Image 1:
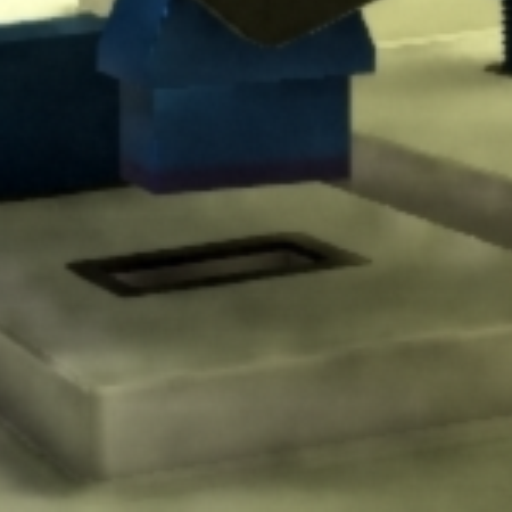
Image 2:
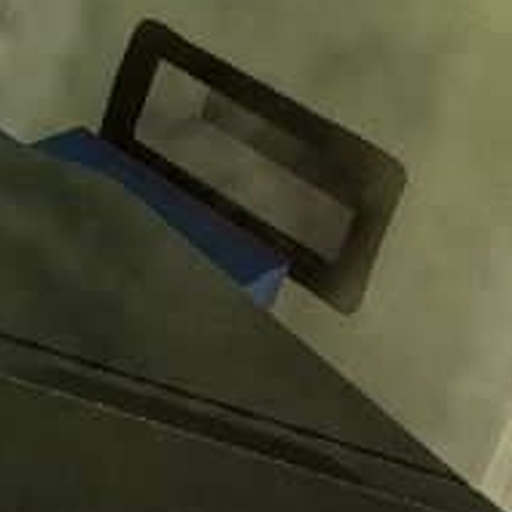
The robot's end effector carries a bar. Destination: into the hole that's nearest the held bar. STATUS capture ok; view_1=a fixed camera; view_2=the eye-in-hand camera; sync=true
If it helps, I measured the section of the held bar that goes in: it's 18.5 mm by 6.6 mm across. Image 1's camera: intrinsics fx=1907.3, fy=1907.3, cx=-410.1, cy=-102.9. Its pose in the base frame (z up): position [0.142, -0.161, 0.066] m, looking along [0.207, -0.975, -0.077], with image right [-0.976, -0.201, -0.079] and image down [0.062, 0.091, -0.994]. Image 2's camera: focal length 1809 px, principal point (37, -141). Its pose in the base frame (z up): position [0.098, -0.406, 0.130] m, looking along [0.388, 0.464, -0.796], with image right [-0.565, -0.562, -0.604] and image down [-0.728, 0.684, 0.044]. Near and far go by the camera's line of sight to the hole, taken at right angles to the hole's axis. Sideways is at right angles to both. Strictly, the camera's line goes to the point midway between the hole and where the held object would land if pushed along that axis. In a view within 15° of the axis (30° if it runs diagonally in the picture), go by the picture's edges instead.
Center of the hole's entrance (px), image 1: (213, 263)
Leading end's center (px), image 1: (234, 178)
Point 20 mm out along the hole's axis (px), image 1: (201, 45)
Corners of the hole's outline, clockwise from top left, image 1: (95, 266), (287, 239), (333, 259), (134, 288)
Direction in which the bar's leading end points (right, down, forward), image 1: [0.04, 0.99, 0.09]
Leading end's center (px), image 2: (167, 229)
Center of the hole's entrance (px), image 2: (241, 159)
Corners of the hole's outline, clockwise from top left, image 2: (156, 54), (369, 180), (332, 271), (125, 140)
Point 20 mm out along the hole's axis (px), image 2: (83, 213)
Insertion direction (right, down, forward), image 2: [0.60, -0.04, 0.80]
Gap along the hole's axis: 8.5 mm
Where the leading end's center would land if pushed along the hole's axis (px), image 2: (230, 205)
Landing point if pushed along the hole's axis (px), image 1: (239, 272)
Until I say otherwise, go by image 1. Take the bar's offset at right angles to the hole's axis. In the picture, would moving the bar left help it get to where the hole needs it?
Yes
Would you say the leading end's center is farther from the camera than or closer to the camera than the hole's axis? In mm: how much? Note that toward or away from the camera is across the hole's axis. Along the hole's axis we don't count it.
Closer, 3.0 mm
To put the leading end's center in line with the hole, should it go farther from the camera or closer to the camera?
Farther
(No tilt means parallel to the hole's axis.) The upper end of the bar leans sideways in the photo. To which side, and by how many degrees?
Right, 3°
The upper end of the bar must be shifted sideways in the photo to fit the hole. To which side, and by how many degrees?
Left, 3°
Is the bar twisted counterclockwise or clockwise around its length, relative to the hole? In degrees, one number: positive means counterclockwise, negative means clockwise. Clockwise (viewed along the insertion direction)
-1
